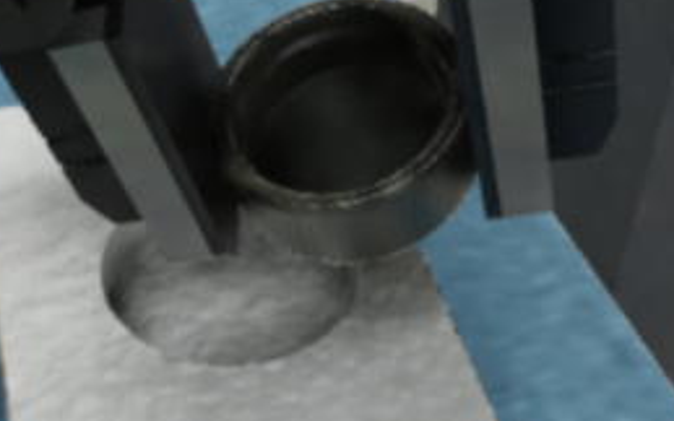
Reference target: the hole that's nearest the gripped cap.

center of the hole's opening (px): [230, 264]
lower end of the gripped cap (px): [357, 161]
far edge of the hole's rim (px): [237, 175]
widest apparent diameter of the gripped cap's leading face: 248 px
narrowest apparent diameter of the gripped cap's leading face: 200 px
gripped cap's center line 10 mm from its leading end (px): [339, 107]
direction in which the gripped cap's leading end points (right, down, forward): [0.25, 0.54, 0.81]
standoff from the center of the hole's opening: 8.3 mm
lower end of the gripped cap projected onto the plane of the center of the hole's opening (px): [353, 215]

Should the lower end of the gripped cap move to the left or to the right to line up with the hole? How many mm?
left, 13.4 mm

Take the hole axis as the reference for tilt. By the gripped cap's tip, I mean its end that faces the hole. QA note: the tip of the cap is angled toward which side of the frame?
Right

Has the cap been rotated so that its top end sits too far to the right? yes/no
no

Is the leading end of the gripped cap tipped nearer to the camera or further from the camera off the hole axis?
further

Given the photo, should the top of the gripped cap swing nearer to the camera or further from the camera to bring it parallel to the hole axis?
further

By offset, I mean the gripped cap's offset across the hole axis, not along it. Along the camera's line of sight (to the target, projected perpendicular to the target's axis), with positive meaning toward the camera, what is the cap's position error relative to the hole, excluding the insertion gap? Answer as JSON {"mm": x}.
{"mm": -8.1}

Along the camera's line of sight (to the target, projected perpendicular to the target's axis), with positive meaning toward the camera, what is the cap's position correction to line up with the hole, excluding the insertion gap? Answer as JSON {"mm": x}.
{"mm": 8.1}
